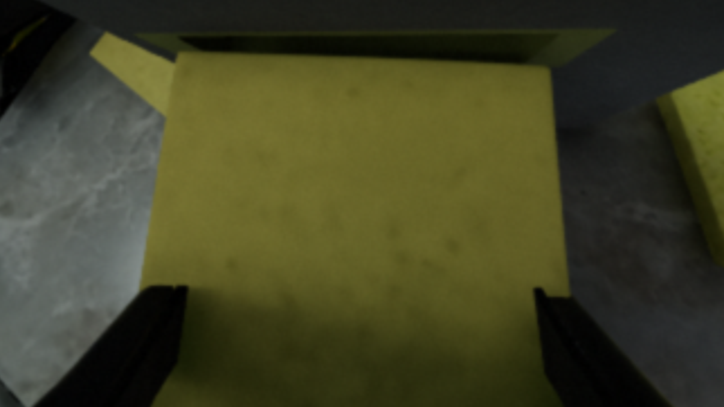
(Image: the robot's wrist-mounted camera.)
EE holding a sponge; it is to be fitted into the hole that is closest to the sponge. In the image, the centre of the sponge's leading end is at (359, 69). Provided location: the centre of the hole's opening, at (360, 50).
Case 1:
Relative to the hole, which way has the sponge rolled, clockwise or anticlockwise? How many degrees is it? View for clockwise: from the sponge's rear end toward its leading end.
clockwise, 10 degrees
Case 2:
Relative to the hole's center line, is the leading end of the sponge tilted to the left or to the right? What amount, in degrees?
0 degrees
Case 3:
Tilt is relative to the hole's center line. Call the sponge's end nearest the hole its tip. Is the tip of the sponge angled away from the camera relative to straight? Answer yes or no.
yes
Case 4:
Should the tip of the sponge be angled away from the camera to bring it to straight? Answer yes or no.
no
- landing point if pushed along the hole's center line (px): (359, 54)
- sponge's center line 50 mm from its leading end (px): (351, 361)
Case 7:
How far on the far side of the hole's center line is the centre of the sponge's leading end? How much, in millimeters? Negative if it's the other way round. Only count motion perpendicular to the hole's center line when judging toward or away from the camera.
+3
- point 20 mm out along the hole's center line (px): (357, 153)
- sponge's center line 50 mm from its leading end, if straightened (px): (349, 357)
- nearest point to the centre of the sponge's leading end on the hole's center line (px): (360, 66)
